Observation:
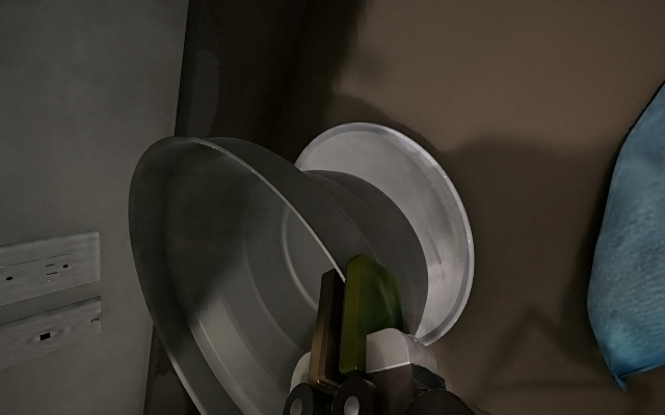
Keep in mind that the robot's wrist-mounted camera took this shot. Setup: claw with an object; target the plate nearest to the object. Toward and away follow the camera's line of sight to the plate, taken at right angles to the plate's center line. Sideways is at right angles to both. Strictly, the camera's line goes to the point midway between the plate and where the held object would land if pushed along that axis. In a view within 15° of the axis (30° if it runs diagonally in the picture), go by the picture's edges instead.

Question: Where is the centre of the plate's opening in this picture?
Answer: (354, 241)
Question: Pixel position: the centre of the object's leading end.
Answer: (344, 257)
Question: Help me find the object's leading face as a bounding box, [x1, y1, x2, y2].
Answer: [285, 174, 427, 334]
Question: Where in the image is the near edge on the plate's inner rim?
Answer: (454, 200)
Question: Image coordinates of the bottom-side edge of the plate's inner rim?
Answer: (397, 349)
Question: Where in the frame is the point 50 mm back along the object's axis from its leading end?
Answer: (303, 285)
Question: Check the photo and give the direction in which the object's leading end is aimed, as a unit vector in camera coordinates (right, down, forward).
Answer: [0.61, -0.27, 0.74]
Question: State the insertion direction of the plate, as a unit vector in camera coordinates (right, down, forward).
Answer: [0.68, -0.15, 0.72]
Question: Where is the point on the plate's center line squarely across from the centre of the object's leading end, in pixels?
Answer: (337, 247)
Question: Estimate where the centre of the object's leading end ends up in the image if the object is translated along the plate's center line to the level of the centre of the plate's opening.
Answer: (362, 250)
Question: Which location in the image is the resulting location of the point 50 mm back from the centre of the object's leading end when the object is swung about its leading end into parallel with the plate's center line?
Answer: (298, 276)
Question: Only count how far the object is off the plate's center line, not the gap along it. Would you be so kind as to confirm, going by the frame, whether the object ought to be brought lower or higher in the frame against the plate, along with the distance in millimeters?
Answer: Higher, 10.0 mm
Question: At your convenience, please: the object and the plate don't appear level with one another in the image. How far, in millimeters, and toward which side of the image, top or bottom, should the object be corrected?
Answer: Toward the top, 10.0 mm
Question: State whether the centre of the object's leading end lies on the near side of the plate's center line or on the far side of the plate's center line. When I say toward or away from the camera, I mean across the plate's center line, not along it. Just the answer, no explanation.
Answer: Near side
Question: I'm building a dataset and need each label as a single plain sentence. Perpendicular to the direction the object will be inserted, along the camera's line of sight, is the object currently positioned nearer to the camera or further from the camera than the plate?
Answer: It is positioned nearer to the camera.
